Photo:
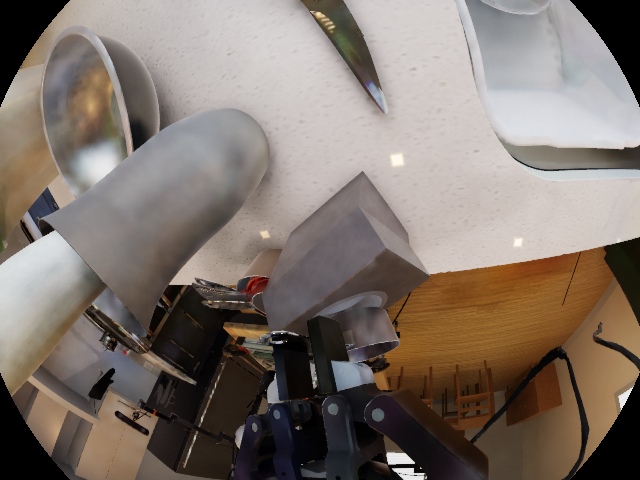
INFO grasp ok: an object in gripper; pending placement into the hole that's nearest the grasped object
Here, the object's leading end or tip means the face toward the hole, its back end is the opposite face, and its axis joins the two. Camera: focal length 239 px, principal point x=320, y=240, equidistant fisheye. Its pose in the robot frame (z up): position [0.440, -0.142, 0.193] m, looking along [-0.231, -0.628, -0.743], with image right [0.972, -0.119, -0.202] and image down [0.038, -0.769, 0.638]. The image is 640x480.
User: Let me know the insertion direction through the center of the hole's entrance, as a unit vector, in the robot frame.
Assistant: [-0.48, 0.19, -0.86]
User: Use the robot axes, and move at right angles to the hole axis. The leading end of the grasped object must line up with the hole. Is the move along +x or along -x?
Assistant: -x
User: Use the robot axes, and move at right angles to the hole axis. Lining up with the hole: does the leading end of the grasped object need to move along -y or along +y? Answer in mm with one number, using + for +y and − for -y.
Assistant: 2.4
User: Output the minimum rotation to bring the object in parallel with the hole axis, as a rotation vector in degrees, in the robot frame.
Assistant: [1, 9, 2]
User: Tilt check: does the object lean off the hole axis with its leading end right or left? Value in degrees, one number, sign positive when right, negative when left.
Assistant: 9
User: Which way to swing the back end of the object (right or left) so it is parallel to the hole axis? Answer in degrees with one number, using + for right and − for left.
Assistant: 9
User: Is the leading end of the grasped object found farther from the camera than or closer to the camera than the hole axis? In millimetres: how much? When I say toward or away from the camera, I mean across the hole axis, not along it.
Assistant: Unclear from this view: probably between 3.0 mm closer and 7.0 mm farther. I'd look again from closer, or from another side.
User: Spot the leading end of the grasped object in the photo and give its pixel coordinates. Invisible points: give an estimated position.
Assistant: x=353, y=321
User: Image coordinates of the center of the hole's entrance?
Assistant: x=348, y=315
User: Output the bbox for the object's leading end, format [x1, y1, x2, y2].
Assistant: [320, 305, 386, 333]
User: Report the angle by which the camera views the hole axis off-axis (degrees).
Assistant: 71°
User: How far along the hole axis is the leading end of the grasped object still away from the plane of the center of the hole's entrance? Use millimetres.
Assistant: 5.0 mm
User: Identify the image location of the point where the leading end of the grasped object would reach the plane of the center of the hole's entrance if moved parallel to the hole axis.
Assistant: x=351, y=315
